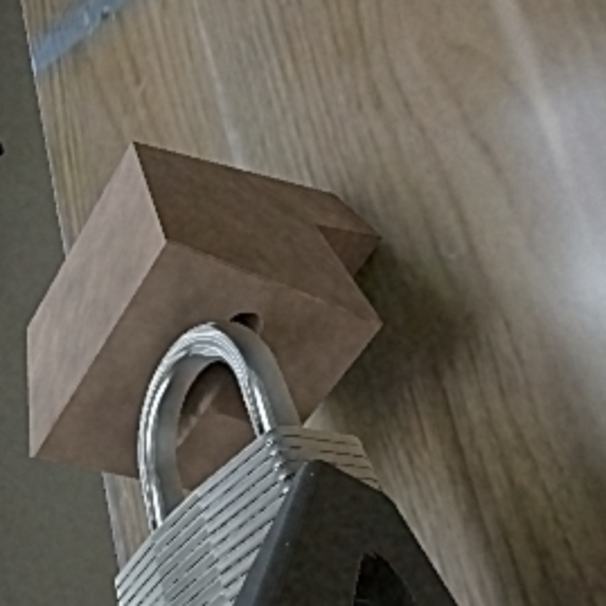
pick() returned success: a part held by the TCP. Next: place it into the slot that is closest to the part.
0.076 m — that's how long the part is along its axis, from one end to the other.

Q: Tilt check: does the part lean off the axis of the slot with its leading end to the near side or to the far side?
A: Near side
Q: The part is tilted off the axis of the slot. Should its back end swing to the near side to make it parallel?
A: Yes
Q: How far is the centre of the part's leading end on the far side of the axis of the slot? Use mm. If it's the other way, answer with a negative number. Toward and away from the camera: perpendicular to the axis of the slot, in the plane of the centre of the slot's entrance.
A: -15.5
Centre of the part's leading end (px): (181, 344)
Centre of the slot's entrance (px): (203, 385)
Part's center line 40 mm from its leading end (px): (233, 524)
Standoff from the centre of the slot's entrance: 2.1 mm
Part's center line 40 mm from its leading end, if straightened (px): (228, 499)
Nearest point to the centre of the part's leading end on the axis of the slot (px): (205, 392)
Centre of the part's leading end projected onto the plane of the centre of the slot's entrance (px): (179, 337)
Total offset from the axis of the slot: 15.6 mm
